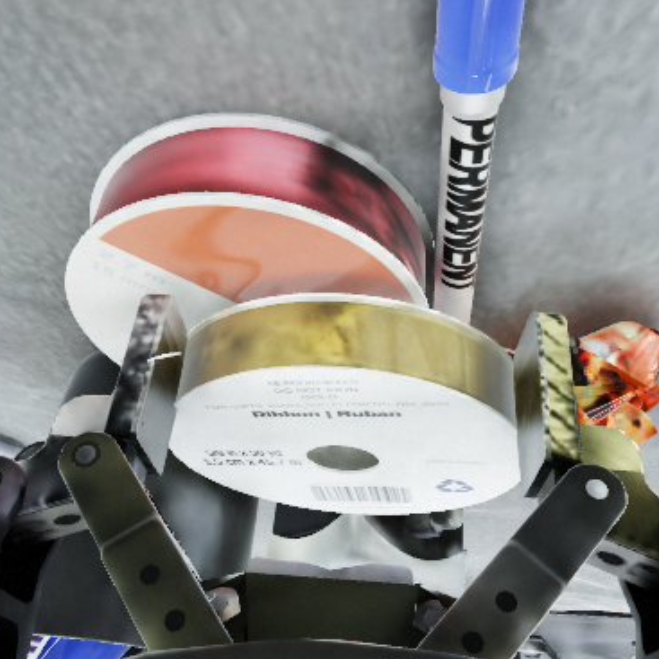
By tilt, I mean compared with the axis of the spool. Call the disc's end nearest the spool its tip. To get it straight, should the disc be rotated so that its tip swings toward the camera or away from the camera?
Away from the camera
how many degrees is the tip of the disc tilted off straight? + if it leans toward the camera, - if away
+2°
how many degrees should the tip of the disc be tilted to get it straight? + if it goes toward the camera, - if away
-2°
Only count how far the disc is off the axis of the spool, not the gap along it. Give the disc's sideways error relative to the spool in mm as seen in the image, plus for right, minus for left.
+29 mm
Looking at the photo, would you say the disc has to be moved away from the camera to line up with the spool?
No
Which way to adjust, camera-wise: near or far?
Near.
